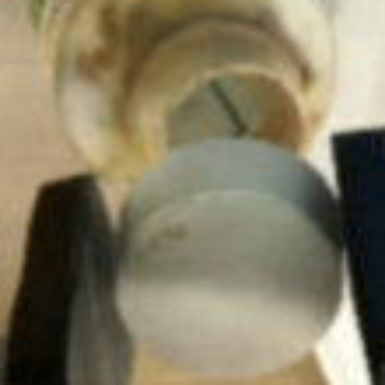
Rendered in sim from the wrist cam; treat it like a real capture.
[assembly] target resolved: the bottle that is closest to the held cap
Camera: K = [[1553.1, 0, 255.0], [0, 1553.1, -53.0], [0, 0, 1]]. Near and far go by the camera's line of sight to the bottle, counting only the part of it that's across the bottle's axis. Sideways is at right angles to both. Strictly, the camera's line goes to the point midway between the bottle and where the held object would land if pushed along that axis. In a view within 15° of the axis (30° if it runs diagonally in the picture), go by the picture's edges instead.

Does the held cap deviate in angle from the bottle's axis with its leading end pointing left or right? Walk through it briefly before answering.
Leading end at (229, 231)
10 mm back along its center line: (230, 284)
If it were straight, that would be at (251, 271)
The difference has a component of 24.6 px left
At about 8.77 px/mm, that's 24.6 / 8.77 = 2.8 mm
Its rear end leans asin(2.8 / 10) = 16° that way, so its leading end points right
Final answer: right

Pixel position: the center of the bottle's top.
(236, 137)

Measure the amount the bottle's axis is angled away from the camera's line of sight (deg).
28

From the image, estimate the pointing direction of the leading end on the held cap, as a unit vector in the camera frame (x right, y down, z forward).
[-0.02, -0.45, 0.90]

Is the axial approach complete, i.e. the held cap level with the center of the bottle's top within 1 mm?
no

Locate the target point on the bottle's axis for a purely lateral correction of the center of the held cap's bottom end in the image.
(280, 210)

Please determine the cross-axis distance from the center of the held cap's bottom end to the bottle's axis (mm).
6.7
